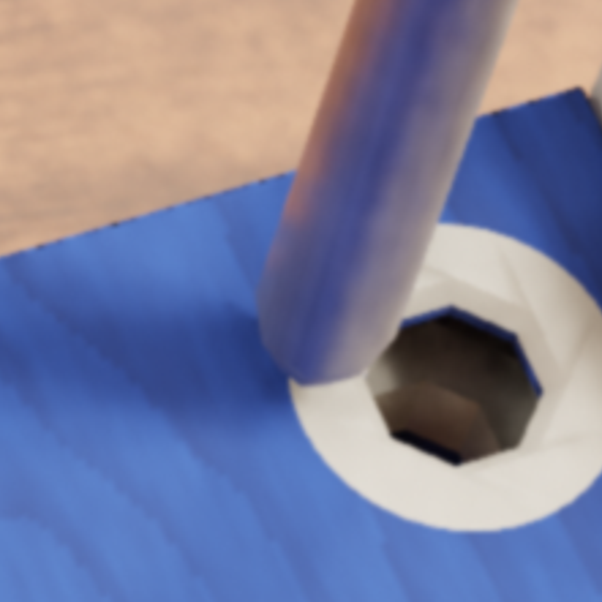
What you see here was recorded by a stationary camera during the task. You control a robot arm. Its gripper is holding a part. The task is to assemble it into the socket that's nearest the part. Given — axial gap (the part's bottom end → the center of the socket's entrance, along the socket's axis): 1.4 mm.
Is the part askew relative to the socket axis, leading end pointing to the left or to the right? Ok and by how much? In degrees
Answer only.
Right, 1°
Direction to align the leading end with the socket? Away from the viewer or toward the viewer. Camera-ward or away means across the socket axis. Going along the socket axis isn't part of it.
Away
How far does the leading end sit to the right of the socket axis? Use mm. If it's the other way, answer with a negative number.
-7.4
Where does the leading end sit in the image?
(309, 360)
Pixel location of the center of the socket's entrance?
(457, 376)
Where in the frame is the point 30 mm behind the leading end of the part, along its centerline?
(408, 79)
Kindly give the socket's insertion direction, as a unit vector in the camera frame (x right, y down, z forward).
[-0.22, 0.45, 0.86]
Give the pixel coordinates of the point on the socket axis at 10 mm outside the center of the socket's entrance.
(496, 286)
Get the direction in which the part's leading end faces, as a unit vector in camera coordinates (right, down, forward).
[-0.20, 0.45, 0.87]
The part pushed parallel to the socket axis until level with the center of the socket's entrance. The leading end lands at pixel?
(304, 373)
